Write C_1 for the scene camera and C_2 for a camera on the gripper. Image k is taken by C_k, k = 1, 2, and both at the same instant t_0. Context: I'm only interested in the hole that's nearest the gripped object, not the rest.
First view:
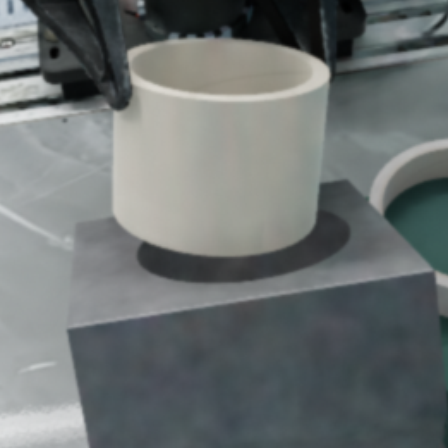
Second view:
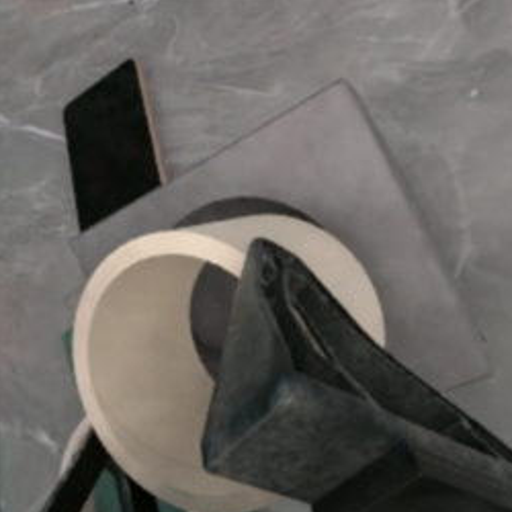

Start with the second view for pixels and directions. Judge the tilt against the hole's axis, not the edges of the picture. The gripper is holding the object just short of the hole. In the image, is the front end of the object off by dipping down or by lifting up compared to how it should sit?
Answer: down
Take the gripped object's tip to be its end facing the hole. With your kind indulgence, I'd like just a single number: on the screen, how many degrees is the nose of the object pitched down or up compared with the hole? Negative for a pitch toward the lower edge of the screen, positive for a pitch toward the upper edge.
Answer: -2°
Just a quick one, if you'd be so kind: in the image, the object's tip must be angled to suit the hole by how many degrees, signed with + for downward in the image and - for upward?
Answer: -2°
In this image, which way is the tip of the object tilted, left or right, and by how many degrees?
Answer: Right, 13 degrees
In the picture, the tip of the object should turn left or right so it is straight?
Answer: left
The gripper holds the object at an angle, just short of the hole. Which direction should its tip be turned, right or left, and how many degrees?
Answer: Left, 13 degrees
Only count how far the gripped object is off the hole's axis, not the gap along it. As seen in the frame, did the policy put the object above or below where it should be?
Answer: Below
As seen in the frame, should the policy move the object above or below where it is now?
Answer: Above
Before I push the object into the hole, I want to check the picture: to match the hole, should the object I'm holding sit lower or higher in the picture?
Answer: higher
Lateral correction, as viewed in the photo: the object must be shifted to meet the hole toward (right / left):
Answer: Left
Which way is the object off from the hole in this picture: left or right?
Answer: right
